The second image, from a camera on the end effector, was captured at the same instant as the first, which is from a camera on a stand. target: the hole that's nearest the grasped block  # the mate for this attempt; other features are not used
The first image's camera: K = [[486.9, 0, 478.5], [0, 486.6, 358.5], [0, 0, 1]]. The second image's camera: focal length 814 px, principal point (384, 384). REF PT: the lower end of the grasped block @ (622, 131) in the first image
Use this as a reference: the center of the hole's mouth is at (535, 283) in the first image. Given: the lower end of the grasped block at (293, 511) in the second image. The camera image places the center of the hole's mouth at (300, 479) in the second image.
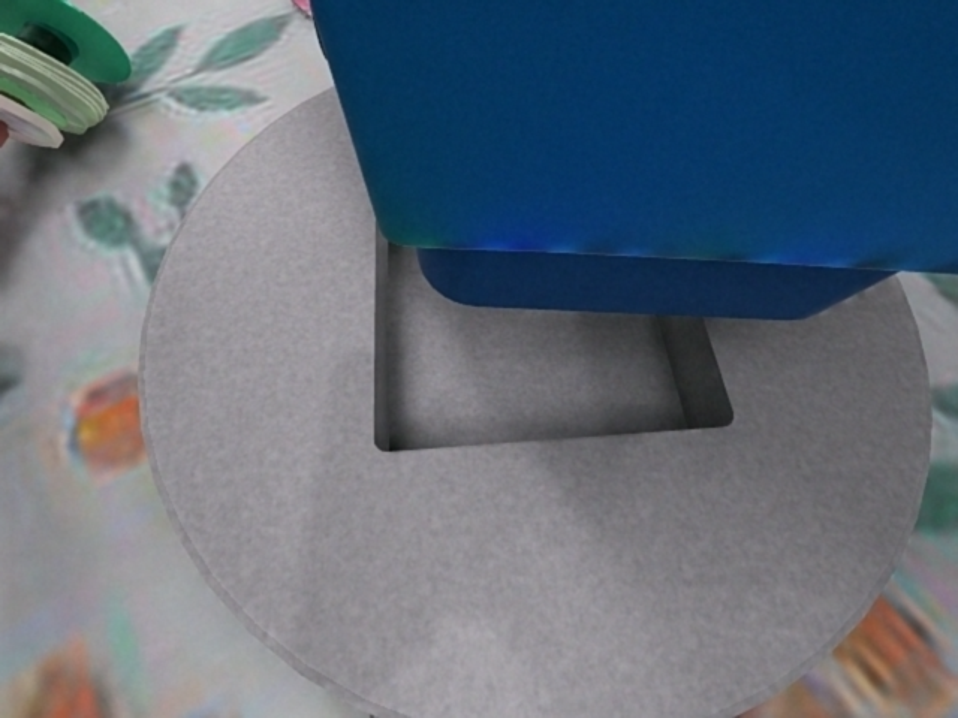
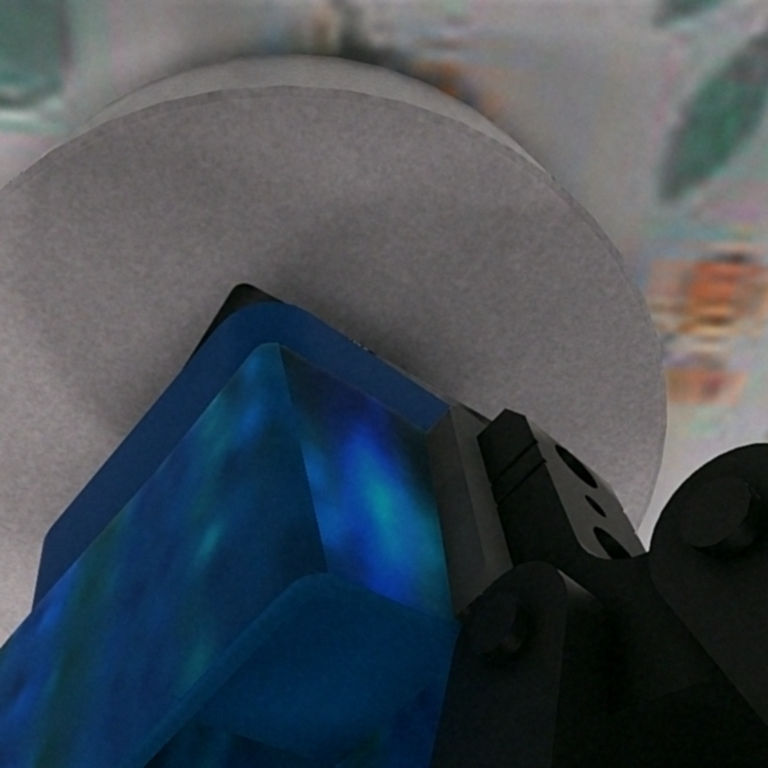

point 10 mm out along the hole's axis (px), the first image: (542, 251)
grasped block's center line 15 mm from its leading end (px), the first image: (661, 41)
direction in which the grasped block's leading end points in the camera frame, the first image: [-0.03, 0.27, 0.96]
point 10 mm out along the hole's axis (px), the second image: (300, 511)
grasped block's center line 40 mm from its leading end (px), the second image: (336, 741)
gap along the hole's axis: 27.5 mm
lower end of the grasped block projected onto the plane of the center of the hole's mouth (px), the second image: (295, 421)
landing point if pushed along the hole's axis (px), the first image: (582, 247)

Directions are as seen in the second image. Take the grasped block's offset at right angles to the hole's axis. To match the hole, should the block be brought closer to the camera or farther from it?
Farther

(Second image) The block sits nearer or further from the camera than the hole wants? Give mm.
Nearer, 13.3 mm.

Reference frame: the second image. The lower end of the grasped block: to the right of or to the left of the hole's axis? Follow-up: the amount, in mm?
left, 1.1 mm

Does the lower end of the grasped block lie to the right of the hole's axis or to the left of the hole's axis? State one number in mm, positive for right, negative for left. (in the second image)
-1.1

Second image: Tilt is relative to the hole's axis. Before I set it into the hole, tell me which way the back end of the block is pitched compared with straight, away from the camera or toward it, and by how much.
Away from the camera by 5°

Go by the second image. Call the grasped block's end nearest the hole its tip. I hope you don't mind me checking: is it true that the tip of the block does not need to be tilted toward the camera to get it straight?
Yes

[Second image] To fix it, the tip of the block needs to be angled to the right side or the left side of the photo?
It needs to be angled to the right side.

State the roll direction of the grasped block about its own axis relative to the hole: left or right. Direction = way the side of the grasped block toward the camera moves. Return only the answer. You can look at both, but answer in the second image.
right

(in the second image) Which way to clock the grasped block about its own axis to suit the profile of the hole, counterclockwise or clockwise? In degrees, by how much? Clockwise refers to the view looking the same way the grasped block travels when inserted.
counterclockwise, 7°
